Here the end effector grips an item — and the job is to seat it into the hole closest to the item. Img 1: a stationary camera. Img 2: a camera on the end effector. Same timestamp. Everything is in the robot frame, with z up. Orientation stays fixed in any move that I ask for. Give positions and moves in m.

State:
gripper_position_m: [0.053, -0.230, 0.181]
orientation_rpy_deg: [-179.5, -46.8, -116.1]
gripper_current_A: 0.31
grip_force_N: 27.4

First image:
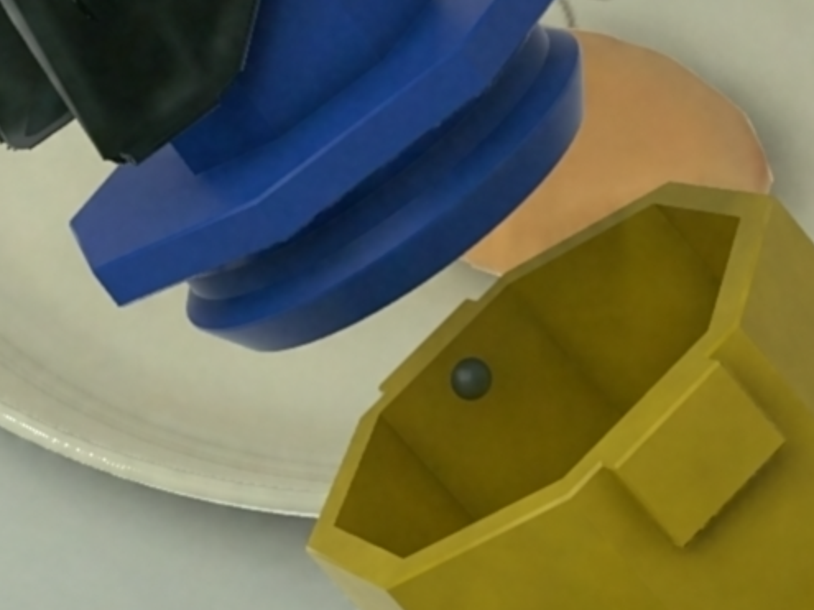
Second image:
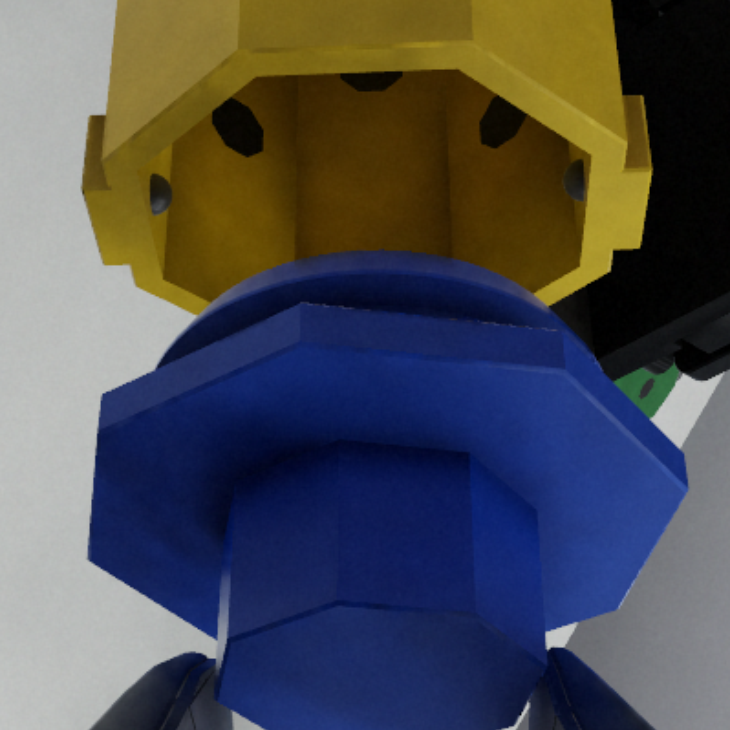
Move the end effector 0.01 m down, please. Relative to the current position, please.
[0.000, 0.000, -0.010]
